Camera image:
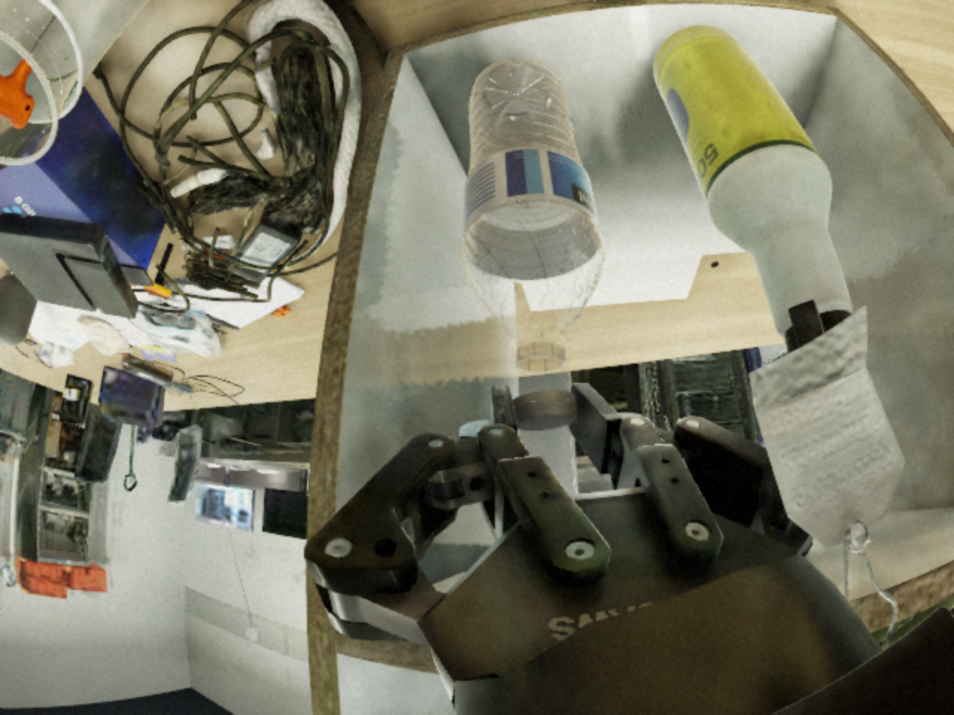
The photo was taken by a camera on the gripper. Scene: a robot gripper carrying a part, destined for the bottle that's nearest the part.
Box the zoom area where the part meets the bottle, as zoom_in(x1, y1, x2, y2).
zoom_in(500, 310, 650, 460)
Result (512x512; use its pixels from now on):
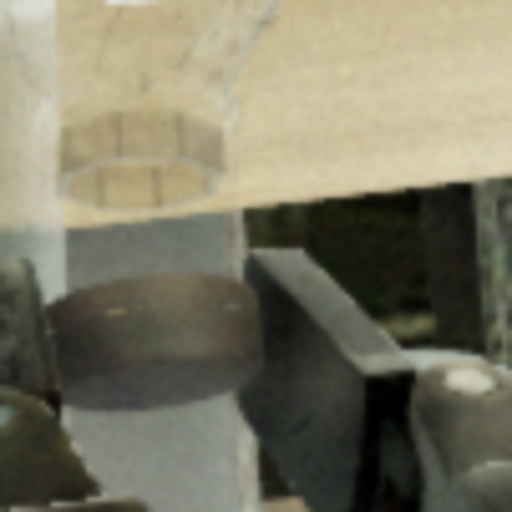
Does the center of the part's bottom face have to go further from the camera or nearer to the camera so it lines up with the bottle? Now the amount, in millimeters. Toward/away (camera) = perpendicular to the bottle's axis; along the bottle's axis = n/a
Further, 0.4 mm
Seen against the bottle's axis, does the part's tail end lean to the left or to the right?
Right
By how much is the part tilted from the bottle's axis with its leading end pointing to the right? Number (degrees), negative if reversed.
-4
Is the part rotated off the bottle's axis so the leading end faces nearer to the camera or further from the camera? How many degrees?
Further, 2 degrees
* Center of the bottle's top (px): [140, 185]
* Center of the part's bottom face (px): [145, 309]
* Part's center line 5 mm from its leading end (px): [150, 349]
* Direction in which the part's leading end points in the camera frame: [-0.07, -0.92, 0.40]
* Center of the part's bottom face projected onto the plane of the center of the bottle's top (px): [138, 184]
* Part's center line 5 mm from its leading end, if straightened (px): [147, 350]
